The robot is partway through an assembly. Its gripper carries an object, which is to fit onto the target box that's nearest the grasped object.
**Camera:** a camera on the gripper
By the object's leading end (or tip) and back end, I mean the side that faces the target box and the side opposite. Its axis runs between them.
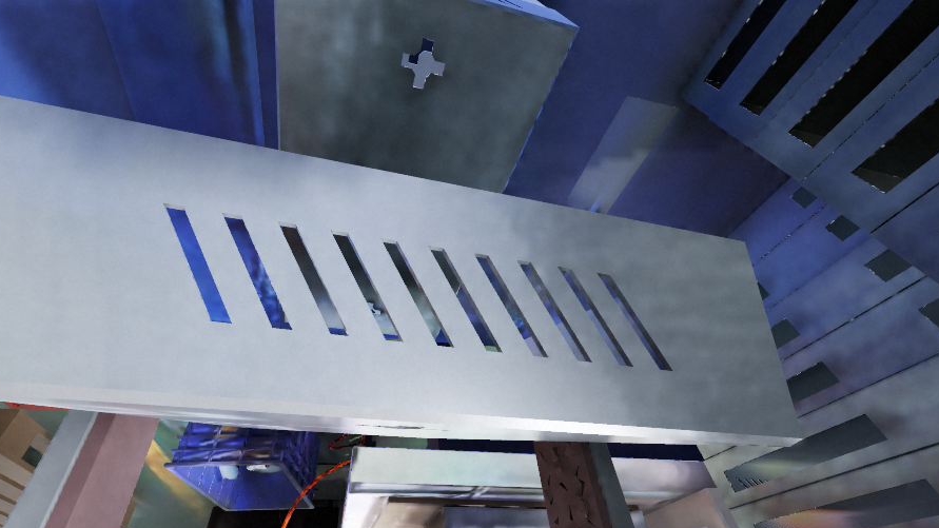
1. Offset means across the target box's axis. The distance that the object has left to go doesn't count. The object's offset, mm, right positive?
-6.6 mm
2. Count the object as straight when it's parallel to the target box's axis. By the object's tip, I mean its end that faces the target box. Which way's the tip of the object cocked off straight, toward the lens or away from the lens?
Toward
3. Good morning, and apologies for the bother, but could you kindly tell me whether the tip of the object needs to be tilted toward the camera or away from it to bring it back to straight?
Away
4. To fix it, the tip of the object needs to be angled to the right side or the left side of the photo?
It needs to be angled to the left side.
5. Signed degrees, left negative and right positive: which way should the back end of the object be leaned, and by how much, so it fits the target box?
+2°
